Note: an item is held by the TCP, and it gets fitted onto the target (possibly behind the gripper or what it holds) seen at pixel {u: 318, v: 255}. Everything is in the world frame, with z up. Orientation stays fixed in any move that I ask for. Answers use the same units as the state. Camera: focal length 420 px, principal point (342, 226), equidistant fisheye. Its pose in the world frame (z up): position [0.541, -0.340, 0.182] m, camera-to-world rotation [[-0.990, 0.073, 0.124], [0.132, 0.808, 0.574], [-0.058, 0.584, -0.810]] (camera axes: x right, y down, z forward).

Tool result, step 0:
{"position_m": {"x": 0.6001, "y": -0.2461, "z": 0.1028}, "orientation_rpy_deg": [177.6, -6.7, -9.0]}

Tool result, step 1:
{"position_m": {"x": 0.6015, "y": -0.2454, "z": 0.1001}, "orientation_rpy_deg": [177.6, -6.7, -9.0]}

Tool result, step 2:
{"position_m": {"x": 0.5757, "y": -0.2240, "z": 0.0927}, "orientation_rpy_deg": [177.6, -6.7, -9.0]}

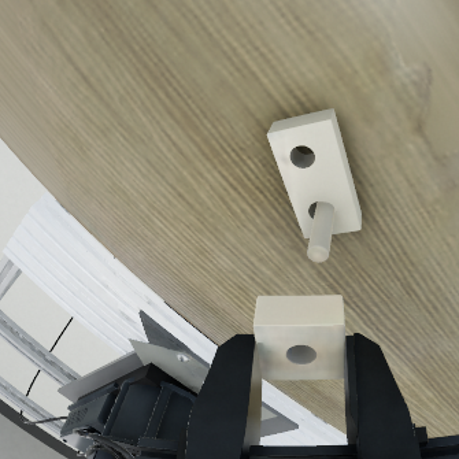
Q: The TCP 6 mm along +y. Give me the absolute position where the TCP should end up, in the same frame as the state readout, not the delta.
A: {"x": 0.5757, "y": -0.2180, "z": 0.0927}
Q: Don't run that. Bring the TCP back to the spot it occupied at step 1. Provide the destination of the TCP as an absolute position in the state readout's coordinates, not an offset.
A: {"x": 0.6015, "y": -0.2454, "z": 0.1001}
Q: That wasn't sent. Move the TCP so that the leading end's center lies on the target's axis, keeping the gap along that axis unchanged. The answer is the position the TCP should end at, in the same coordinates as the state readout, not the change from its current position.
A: {"x": 0.5721, "y": -0.2291, "z": 0.0927}
